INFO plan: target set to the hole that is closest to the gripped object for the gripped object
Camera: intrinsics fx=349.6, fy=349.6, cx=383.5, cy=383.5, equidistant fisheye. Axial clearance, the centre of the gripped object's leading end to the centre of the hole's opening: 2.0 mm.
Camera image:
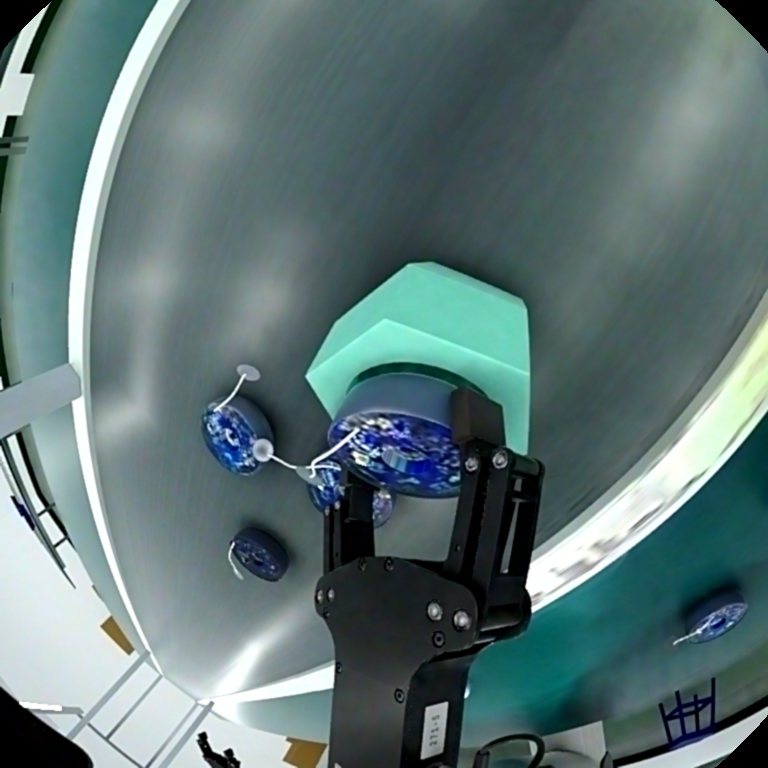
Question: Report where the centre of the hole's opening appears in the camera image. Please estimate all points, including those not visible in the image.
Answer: (420, 418)
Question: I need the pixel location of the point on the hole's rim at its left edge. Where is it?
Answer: (345, 399)
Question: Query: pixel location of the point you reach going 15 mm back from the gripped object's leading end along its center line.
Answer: (409, 451)
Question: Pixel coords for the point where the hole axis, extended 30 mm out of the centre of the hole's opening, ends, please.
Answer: (403, 481)
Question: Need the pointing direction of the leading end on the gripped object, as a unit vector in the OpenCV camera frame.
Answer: [0.27, -0.73, 0.63]
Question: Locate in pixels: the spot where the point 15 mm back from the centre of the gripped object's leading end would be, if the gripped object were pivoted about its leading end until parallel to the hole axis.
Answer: (409, 452)
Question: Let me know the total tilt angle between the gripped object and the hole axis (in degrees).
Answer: 1
